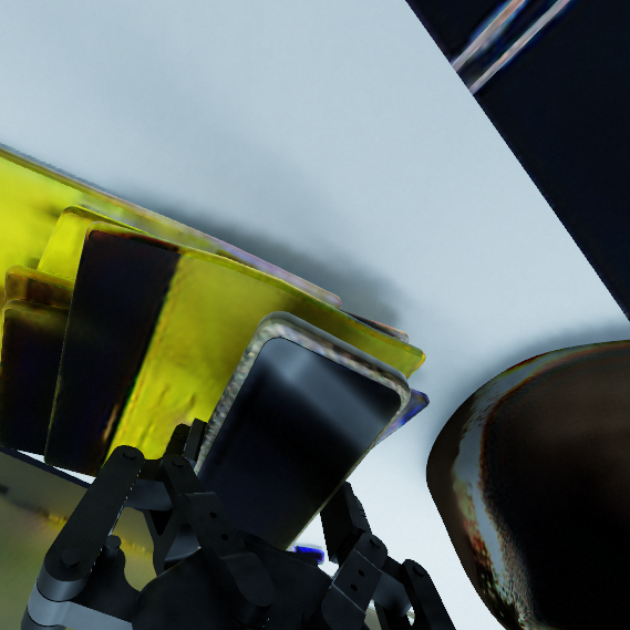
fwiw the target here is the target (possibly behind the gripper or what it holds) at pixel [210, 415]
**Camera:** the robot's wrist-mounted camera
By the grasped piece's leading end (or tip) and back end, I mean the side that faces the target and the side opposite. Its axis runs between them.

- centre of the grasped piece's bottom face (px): (267, 460)
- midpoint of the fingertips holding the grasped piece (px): (264, 462)
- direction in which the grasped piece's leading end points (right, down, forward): [0.10, -0.46, 0.88]
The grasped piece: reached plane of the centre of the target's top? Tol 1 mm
no
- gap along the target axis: 31.4 mm
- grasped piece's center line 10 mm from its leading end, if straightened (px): (267, 476)
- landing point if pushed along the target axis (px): (266, 416)
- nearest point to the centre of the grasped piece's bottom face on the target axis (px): (204, 459)
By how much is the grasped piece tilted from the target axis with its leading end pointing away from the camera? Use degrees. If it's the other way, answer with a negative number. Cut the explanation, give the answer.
10
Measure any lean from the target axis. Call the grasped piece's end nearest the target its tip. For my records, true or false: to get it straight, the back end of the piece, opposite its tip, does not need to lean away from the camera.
False
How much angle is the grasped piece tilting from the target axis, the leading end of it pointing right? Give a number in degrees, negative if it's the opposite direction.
5
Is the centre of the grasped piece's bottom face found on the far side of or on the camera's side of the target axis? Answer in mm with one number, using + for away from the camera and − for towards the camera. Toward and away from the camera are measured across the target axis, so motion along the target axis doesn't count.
-2.0
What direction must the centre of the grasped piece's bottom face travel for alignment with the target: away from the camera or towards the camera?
away
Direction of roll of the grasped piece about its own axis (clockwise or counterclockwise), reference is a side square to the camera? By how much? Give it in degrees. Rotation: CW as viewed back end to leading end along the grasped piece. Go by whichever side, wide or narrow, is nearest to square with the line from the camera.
clockwise, 22°
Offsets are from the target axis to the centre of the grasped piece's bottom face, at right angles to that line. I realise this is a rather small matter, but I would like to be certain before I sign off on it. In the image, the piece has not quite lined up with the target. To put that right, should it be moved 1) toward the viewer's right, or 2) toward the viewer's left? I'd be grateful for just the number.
2
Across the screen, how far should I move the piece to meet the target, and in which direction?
33.2 mm to the left
